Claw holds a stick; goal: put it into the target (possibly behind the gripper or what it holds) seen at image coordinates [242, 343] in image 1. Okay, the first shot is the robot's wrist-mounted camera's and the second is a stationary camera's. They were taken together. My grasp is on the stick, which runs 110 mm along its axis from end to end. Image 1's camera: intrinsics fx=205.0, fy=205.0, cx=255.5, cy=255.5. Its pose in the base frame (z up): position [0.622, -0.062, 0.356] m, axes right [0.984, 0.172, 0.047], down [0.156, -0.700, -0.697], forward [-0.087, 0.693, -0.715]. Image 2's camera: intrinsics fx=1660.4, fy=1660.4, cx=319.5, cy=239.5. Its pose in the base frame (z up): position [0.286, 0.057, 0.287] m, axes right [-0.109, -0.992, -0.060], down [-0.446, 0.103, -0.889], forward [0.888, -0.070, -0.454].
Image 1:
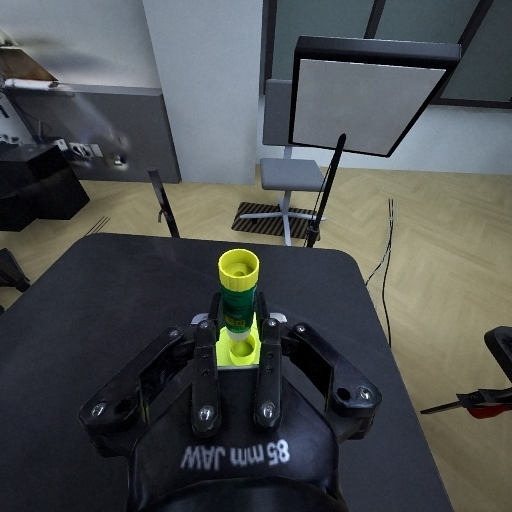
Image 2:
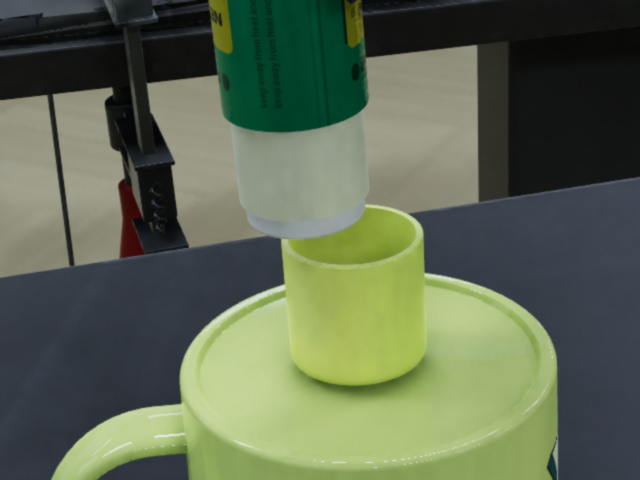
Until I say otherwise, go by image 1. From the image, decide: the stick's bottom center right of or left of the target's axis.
left
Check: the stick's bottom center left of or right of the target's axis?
left
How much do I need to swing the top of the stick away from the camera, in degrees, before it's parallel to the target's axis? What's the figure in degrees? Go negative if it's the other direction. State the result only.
-1
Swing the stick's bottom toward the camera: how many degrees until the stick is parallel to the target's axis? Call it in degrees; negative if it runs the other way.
-1
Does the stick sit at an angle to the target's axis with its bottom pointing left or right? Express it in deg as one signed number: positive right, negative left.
-1
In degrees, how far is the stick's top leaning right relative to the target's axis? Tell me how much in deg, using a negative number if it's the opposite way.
1
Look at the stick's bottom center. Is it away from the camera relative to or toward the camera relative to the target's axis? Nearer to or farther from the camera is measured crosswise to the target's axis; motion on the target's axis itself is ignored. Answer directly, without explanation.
away
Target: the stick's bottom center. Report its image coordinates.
(238, 330)
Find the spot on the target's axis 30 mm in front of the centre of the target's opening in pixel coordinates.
(242, 332)
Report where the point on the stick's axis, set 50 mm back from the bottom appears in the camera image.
(238, 306)
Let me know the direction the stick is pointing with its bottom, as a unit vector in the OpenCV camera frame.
[-0.06, 0.71, 0.70]
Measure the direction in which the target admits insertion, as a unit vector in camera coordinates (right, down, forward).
[-0.05, 0.70, 0.72]
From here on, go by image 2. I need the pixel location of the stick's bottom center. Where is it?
(306, 214)
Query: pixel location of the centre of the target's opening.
(352, 235)
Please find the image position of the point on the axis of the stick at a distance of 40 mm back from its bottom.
(288, 33)
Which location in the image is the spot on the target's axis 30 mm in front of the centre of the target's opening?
(344, 106)
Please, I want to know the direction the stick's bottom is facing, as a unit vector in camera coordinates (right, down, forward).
[0.09, 0.89, 0.45]
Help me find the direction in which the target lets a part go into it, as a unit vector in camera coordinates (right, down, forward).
[0.06, 0.89, 0.45]
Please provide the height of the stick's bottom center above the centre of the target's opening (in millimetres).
9.4 mm
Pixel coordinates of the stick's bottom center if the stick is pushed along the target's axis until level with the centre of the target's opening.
(309, 254)
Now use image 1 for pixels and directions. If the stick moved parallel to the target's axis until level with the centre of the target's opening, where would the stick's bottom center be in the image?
(238, 334)
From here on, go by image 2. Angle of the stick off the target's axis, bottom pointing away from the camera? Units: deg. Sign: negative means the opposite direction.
0
